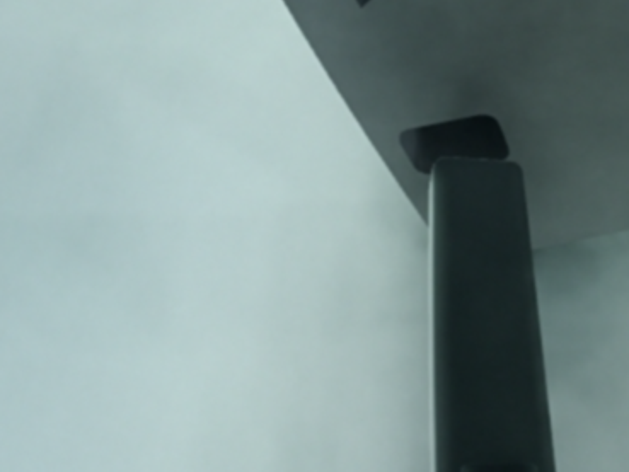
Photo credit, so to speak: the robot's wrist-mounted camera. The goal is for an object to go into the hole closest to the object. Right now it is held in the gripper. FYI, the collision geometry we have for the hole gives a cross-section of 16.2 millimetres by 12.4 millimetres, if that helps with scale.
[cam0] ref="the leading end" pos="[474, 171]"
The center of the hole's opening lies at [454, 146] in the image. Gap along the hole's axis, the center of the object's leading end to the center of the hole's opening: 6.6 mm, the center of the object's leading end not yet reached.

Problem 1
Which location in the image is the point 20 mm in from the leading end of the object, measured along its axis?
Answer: [480, 292]
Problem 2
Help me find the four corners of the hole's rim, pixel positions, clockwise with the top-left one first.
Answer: [392, 132], [494, 111], [513, 158], [419, 176]
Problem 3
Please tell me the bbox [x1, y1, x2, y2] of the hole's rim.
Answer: [392, 111, 513, 176]
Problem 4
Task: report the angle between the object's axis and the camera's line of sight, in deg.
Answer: 53
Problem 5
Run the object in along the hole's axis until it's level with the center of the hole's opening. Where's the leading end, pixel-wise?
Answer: [473, 137]
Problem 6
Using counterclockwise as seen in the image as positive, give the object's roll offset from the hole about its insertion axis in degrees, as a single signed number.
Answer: -23
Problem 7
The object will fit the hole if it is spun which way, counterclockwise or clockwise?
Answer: counterclockwise
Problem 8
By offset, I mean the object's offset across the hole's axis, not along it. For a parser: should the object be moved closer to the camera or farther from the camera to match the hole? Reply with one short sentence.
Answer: It should be moved farther from the camera.
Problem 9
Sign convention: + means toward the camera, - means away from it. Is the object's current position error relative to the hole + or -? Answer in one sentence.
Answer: The error is +.
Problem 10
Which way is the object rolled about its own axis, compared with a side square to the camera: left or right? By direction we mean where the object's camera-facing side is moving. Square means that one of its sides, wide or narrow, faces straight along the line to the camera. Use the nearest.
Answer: right
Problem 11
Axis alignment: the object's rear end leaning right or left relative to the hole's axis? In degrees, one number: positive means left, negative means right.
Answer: 0
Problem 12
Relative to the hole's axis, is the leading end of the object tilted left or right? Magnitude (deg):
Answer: 0°
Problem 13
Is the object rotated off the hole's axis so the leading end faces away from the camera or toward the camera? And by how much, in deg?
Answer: 1° away
